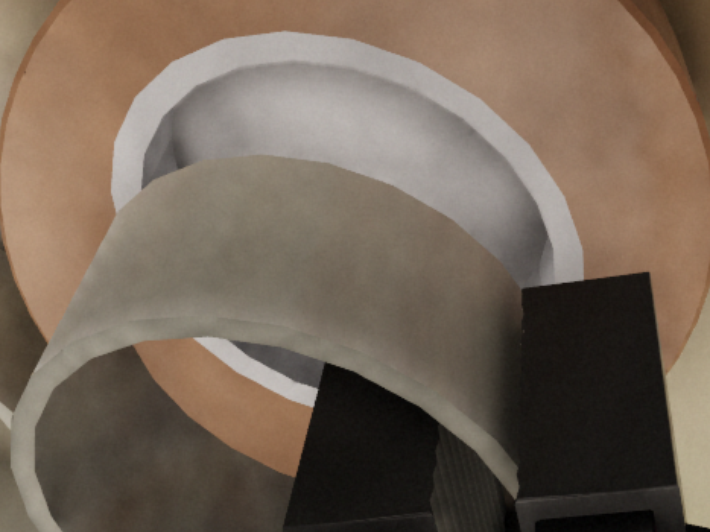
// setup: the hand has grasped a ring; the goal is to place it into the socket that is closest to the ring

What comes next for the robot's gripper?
Tilt the ring's rear end 2 deg nearer to the camera, pivoting on its leading end. Then push it straight in.

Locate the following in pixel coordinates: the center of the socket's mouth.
(349, 245)

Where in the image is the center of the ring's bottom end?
(328, 346)

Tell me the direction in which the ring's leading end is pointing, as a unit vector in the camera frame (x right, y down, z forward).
[0.11, -0.54, 0.84]

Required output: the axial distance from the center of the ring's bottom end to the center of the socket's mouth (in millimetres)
13.8 mm

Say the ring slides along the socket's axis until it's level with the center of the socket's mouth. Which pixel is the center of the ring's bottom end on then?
(347, 246)

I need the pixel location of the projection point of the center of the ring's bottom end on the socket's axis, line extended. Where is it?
(329, 345)
